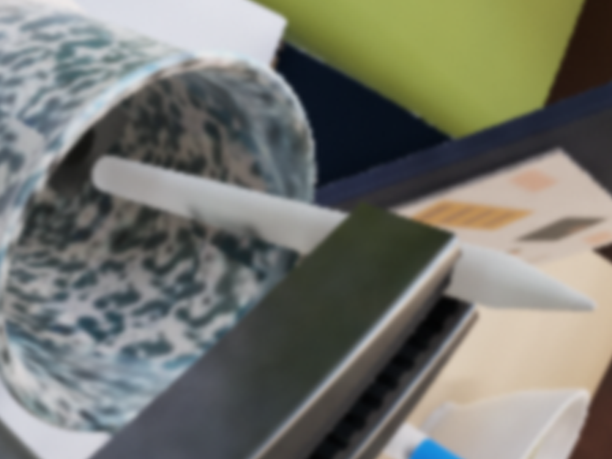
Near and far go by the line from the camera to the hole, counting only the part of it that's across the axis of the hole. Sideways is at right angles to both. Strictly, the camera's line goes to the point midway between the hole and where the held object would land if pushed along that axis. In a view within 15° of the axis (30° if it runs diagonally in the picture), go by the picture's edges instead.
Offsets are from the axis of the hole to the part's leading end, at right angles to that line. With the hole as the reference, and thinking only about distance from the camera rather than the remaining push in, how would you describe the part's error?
Further from the camera than the target
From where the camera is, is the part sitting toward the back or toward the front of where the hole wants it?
back
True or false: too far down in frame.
True
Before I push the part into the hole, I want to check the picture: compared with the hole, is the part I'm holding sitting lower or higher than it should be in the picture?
lower
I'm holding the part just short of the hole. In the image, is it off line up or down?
down
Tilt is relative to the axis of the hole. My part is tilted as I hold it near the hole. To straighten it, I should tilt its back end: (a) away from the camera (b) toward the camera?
a
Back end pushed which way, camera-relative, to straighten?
Away from the camera.
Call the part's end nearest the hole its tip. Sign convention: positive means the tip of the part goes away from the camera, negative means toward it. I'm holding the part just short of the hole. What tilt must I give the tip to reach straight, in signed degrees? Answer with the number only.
-9
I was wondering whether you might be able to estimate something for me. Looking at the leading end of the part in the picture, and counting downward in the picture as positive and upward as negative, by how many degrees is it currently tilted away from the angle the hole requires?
+9°
